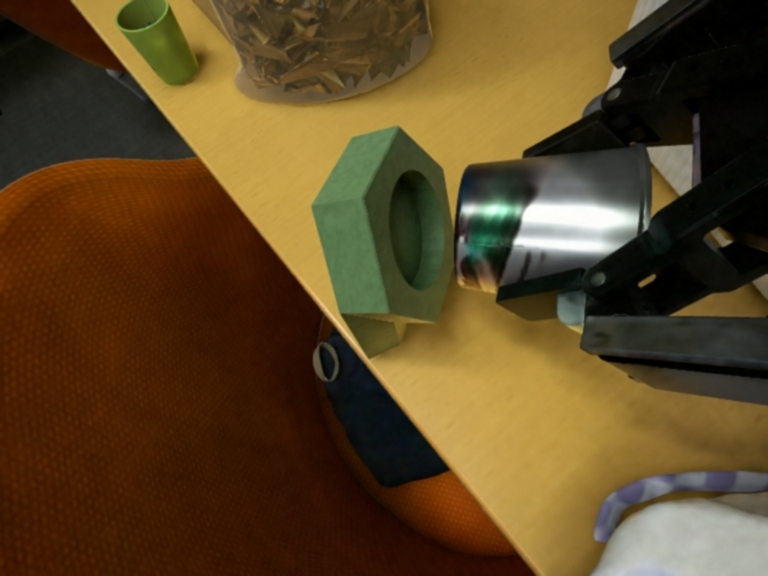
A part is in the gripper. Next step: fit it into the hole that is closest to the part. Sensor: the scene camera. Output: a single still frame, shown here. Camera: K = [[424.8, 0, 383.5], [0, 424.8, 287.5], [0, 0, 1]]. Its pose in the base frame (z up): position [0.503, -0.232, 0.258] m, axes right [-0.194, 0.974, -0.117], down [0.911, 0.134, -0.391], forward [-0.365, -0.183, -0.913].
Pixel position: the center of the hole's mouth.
[419, 230]
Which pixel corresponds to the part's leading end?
[462, 226]
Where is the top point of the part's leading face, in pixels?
[466, 165]
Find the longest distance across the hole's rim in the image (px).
121
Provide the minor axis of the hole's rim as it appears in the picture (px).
54
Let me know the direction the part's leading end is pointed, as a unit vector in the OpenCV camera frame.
[-0.95, -0.09, 0.30]
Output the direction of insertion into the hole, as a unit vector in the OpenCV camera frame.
[-0.85, 0.03, 0.52]
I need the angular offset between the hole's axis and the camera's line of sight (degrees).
64
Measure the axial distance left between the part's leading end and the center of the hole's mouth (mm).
21
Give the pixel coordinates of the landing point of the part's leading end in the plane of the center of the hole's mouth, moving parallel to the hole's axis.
[419, 231]
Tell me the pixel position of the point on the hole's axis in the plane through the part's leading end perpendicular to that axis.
[462, 226]
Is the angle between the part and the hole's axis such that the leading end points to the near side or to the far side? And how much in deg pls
13° to the near side
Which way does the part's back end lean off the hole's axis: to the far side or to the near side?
far side
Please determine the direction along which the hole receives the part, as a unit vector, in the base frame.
[0.00, -0.92, -0.39]
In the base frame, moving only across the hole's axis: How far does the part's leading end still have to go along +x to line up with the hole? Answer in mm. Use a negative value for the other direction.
0
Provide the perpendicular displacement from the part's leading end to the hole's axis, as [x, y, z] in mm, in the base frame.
[-0.3, 0.0, -0.1]
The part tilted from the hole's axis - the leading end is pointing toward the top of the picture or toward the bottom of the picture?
up
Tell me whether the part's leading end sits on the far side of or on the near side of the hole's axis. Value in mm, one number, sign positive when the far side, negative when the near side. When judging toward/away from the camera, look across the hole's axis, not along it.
0
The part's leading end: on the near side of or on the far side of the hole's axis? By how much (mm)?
0 mm
